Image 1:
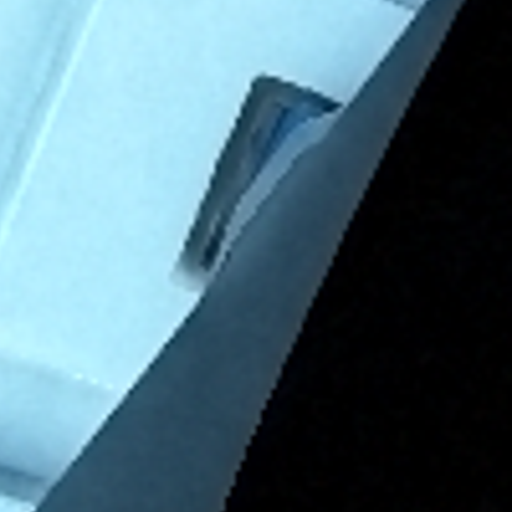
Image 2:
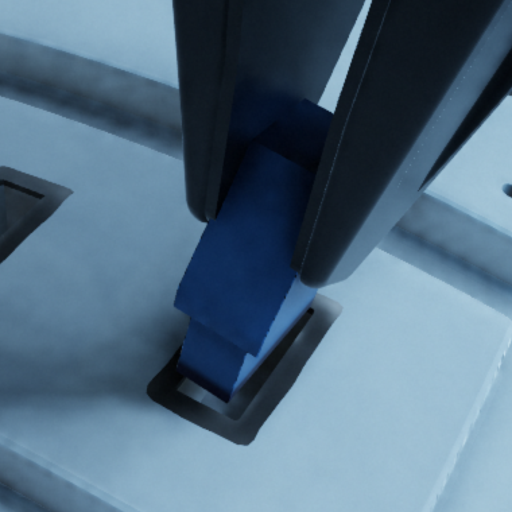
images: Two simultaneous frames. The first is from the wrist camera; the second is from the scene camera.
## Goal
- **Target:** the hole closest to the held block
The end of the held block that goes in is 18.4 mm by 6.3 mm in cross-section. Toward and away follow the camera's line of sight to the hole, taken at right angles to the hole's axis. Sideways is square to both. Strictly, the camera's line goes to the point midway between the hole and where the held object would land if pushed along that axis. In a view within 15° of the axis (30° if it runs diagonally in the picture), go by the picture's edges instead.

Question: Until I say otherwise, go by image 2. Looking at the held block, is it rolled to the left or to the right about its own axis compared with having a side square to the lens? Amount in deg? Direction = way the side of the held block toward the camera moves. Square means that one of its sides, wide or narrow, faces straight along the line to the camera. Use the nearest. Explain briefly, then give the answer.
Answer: Across its leading end, its midline runs from (222, 320) to (271, 351)
Square to the camera, that would run from (218, 325) to (274, 346)
So it's rolled about 16° to the left
Answer: left, 16°
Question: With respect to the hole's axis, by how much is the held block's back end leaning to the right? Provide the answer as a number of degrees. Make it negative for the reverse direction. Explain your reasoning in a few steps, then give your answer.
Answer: Leading end at (246, 335)
20 mm back along its center line: (298, 195)
If it were straight, that would be at (278, 190)
The difference has a component of 20.3 px to the right
At about 11.34 px/mm, that's 20.3 / 11.34 = 1.8 mm
Its back end leans asin(1.8 / 20) = 5° that way, so its leading end points to the left
Answer: 5
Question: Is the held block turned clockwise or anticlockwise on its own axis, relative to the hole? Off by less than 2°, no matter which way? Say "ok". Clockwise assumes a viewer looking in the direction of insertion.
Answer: clockwise
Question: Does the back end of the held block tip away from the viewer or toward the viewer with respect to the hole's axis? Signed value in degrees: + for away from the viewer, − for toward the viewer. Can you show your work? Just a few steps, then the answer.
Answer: Leading end at (246, 335)
20 mm back along its center line: (298, 195)
If it were straight, that would be at (278, 190)
The difference has a component of 0.5 px toward the viewer
At about 6.61 px/mm, that's 0.5 / 6.61 = 0.1 mm
Its back end leans asin(0.1 / 20) = 0° that way
Answer: 0
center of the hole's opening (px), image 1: (263, 195)
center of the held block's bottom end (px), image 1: (272, 199)
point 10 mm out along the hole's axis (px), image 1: (295, 212)
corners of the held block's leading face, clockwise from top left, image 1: (284, 109), (335, 133), (260, 288), (207, 265)
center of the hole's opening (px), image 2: (248, 347)
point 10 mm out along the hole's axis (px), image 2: (263, 281)
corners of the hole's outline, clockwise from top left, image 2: (258, 281), (316, 310), (237, 422), (172, 389)
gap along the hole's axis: 1.5 mm
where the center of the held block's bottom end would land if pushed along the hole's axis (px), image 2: (244, 344)
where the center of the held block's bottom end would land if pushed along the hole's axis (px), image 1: (267, 197)
